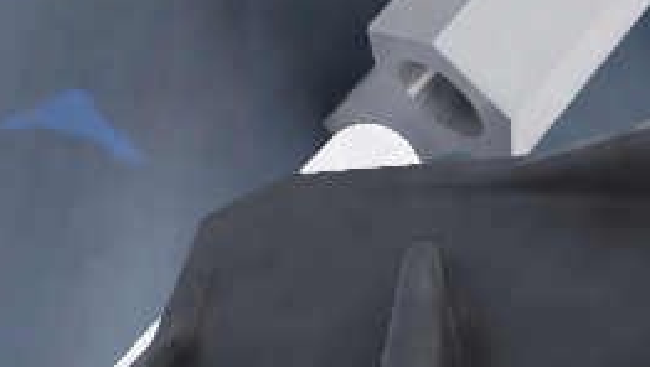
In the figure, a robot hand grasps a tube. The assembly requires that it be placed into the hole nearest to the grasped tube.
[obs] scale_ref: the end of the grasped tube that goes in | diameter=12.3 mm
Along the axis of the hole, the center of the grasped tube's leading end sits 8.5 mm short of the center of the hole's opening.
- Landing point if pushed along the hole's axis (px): x=441, y=96
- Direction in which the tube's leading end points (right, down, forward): [0.59, -0.57, 0.58]
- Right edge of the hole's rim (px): x=481, y=135
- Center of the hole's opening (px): x=440, y=99
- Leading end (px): x=397, y=147

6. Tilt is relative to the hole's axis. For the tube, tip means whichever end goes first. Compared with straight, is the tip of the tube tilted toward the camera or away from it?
The tip is tilted 14.9° away from the camera.

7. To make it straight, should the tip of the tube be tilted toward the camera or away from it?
The tip should be tilted 14.9° toward the camera.
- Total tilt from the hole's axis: 14.9 deg
